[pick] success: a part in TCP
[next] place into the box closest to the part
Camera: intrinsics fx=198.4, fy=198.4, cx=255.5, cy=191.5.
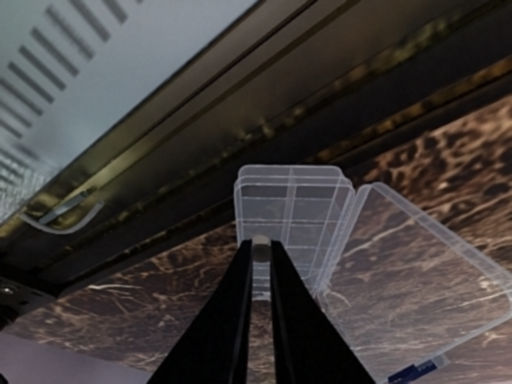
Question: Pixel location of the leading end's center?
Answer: [261, 249]
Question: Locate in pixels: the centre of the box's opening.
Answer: [262, 234]
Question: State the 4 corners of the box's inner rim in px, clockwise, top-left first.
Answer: [237, 219], [289, 220], [285, 247], [239, 246]
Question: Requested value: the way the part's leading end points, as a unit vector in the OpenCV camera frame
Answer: [0.04, -0.55, 0.83]
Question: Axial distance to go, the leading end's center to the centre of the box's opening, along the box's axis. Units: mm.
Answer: 17.3 mm
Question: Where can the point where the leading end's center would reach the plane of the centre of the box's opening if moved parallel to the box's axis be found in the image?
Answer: [261, 224]
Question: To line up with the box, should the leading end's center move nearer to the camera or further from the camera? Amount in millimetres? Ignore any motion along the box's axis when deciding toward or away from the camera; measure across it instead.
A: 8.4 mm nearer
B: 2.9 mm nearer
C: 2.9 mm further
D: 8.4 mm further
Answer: D
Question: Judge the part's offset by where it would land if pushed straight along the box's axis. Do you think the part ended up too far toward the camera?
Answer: Yes
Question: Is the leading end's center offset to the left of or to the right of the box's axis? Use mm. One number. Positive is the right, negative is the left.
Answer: -0.8
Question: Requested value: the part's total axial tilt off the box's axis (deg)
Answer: 3.9
